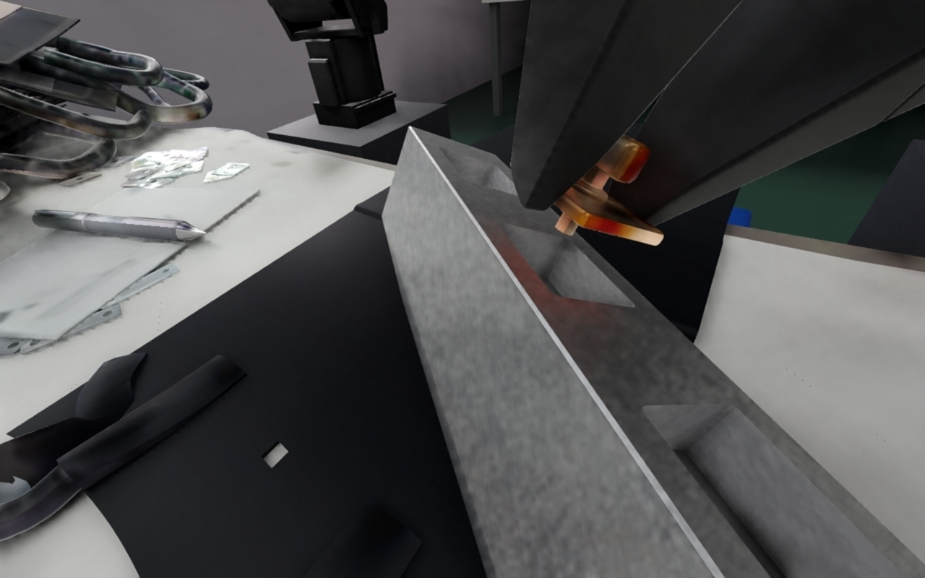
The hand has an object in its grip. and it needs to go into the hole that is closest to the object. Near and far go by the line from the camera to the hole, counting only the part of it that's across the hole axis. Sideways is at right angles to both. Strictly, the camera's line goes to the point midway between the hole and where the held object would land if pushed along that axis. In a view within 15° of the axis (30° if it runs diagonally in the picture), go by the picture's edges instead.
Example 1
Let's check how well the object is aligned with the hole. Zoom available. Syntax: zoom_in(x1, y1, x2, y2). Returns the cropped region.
zoom_in(350, 80, 690, 420)
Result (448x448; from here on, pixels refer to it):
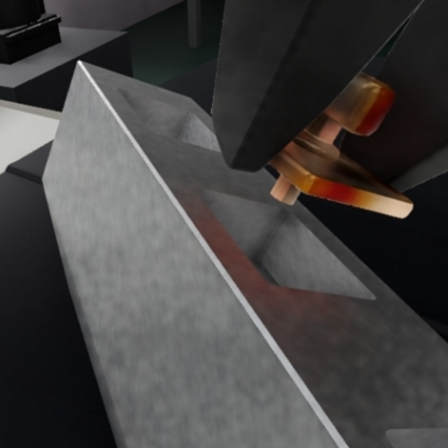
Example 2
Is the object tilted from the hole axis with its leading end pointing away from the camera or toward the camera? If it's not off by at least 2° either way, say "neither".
neither
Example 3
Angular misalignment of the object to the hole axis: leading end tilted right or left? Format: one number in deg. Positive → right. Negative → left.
0
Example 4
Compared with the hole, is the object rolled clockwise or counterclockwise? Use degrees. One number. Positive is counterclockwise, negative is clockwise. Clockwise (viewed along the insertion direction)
3
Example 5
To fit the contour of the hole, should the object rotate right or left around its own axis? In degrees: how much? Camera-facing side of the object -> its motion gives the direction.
3° left
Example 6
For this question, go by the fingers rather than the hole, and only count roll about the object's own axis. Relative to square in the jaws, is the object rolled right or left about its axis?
right
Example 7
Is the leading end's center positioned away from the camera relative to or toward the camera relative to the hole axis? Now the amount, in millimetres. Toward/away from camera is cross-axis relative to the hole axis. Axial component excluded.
1.8 mm toward
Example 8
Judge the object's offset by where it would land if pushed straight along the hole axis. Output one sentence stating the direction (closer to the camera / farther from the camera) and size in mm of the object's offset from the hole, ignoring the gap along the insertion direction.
The object is 1.8 mm closer to the camera.
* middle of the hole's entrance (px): (280, 239)
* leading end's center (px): (281, 198)
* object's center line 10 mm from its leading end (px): (318, 134)
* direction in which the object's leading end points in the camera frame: [-0.38, 0.79, 0.48]
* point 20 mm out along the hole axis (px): (353, 117)
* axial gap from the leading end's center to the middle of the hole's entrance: 6.3 mm
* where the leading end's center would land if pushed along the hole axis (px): (261, 234)
